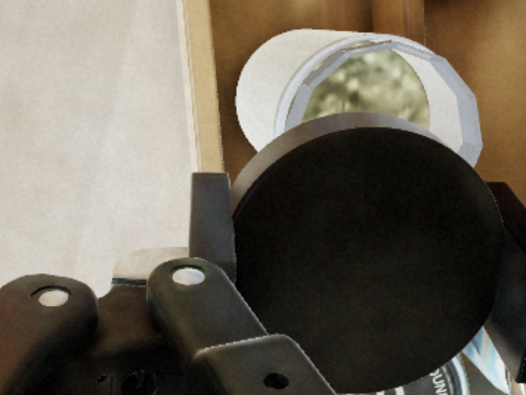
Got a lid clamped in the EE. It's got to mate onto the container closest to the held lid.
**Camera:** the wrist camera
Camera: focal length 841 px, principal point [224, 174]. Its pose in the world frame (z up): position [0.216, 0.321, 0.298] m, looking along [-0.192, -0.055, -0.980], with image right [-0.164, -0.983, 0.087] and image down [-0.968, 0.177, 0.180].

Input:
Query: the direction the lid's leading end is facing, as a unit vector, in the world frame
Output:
[0.10, -0.05, -0.99]
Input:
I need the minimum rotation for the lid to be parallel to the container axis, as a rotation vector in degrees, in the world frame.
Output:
[3, 6, 0]
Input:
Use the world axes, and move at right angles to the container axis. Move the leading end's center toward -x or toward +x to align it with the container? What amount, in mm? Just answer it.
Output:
11 mm +x
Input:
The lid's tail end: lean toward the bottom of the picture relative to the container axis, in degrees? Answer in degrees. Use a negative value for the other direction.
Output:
6
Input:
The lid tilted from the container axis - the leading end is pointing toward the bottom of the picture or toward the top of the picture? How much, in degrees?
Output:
6° up
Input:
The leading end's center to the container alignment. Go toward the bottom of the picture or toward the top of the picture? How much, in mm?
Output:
14 mm up
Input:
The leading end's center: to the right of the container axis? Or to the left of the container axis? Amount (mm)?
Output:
16 mm left
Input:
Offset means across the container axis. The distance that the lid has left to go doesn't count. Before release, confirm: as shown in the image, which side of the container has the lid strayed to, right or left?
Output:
Left
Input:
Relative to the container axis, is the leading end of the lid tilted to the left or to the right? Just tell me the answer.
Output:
right
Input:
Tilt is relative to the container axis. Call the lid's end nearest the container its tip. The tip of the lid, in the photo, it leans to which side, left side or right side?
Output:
right
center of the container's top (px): [387, 141]
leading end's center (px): [350, 242]
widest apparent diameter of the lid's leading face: 271 px
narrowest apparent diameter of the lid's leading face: 246 px
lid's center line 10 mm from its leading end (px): [361, 263]
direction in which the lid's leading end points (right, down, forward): [-0.05, -0.29, 0.96]
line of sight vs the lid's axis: 24°
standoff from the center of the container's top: 34 mm
